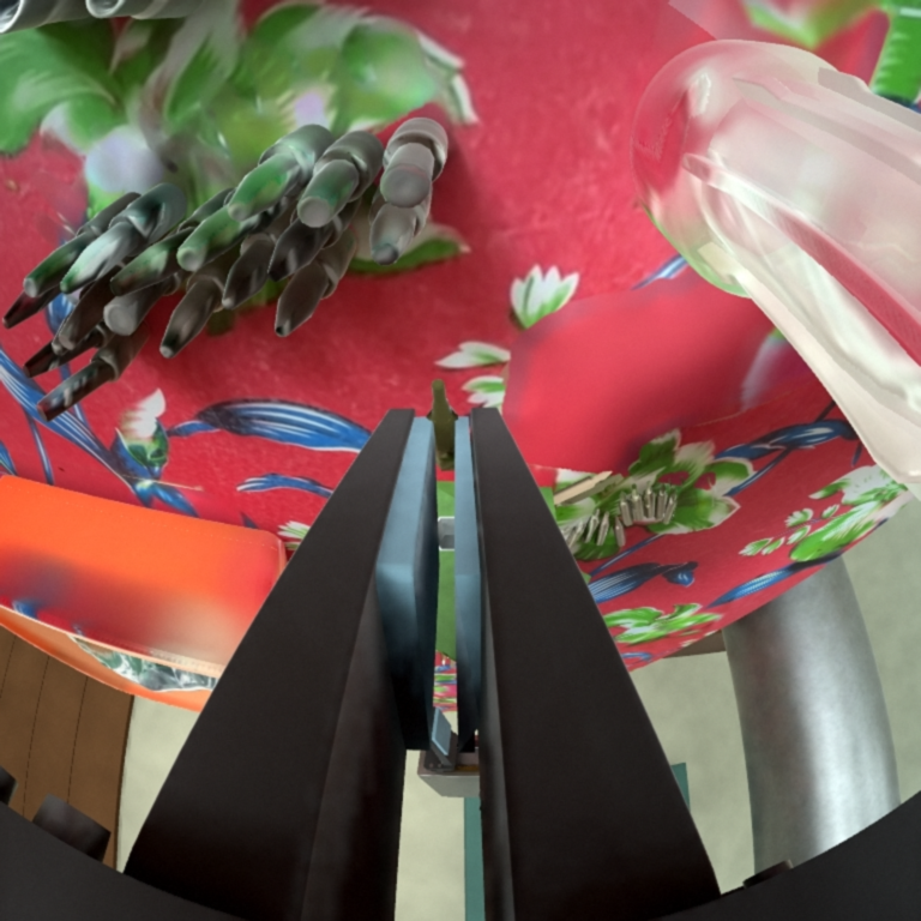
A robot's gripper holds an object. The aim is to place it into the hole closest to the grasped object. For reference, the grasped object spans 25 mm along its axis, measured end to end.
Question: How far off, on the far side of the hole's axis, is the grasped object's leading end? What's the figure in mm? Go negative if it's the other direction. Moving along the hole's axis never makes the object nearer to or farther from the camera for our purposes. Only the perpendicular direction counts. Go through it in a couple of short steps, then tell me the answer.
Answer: Leading end at (448,462), hole at (451,533)
Gap along the axis ≈ 33.5 mm
Pushed straight in, it lands at (456,519)
Its miss has a component of 12.7 px away from the camera
Scale that way ≈ 3.83 px/mm
Offset = 12.7 / 3.83 = 3.3 mm
Final answer: 3.3
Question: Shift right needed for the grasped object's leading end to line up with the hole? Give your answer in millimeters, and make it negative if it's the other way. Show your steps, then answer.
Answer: Leading end at (448,462), hole at (451,533)
Gap along the axis ≈ 33.5 mm
Pushed straight in, it lands at (456,519)
Its miss has a component of 6.8 px right
Scale that way ≈ 4.03 px/mm
Offset = 6.8 / 4.03 = 1.7 mm
Final answer: -1.7
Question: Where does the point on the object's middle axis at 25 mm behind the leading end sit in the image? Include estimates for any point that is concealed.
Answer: (437,383)
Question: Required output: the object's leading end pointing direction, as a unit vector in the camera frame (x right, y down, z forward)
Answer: [0.03, 0.42, 0.90]
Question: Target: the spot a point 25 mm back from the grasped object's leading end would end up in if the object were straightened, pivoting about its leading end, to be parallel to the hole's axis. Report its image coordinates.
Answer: (436,382)
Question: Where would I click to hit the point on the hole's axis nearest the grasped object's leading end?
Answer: (441,480)
